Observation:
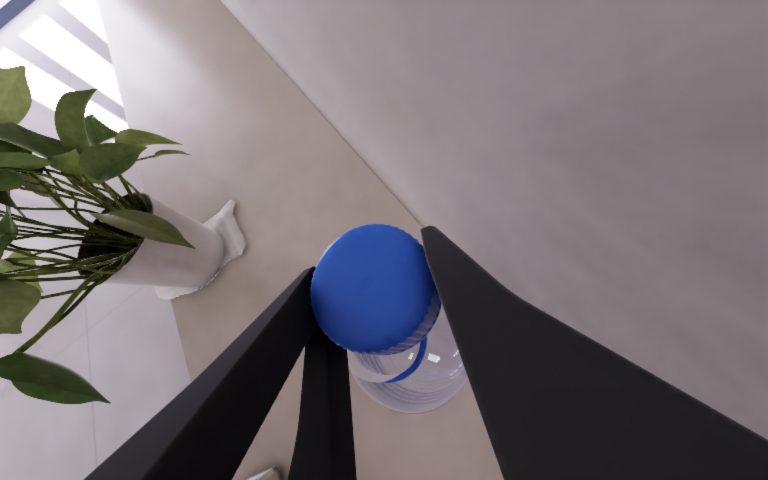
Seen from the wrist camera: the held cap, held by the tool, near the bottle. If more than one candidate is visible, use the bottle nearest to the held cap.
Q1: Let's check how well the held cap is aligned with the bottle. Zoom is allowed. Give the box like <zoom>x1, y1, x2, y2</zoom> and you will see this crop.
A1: <zoom>290, 170, 530, 410</zoom>
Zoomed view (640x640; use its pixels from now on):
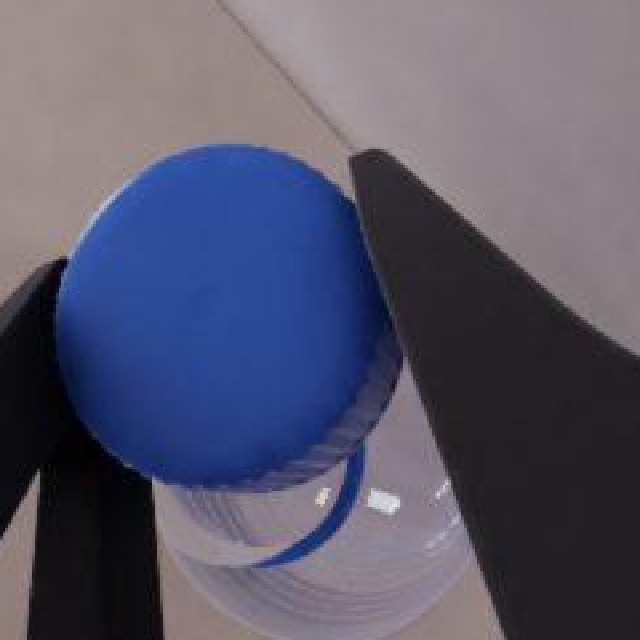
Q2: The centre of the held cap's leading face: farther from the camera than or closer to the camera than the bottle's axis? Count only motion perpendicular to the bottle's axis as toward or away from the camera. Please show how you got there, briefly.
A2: Leading end at [251, 326], bottle at [228, 446]
Gap along the axis ≈ 19.7 mm
Pushed straight on, it lands at [295, 349]
Its miss has a component of 50.4 px closer to the camera
Scale that way ≈ 7.92 px/mm
Offset = 50.4 / 7.92 = 6.4 mm
So: closer
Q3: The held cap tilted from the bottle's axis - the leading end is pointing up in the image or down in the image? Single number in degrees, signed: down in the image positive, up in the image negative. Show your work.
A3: Leading end at [251, 326]
10 mm back along its center line: [216, 304]
If it were straight, that would be at [218, 309]
The difference has a component of 5.0 px up in the image
At about 12.0 px/mm, that's 5.0 / 12.0 = 0.4 mm
Its tail end leans asin(0.4 / 10) = 2° that way, so its leading end points down in the image
So: 2
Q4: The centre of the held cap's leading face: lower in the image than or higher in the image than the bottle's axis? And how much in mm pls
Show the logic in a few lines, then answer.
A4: Leading end at [251, 326], bottle at [228, 446]
Gap along the axis ≈ 19.7 mm
Pushed straight on, it lands at [295, 349]
Its miss has a component of 108.0 px up in the image
Scale that way ≈ 8.55 px/mm
Offset = 108.0 / 8.55 = 12.6 mm
So: 12.6 mm higher
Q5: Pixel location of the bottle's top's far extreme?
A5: [133, 427]
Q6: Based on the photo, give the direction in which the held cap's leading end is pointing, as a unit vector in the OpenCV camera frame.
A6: [0.30, 0.37, 0.88]
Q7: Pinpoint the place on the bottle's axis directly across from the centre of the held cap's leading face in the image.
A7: [165, 450]
